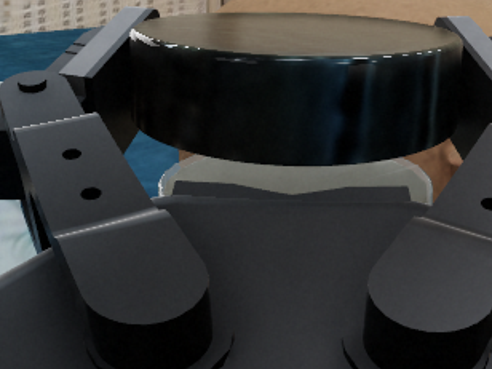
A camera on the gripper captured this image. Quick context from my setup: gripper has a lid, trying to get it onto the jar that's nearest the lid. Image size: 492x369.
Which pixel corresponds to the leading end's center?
(294, 114)
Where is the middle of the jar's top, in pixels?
(295, 179)
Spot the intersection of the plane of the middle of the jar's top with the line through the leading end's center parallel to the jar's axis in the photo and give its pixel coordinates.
(294, 186)
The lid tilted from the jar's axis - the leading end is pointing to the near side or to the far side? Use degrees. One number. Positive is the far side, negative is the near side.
-1.0
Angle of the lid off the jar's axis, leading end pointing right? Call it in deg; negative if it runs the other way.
-1.2
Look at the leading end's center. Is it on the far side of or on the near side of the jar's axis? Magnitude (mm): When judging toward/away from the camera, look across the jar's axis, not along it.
4.2 mm to the near side
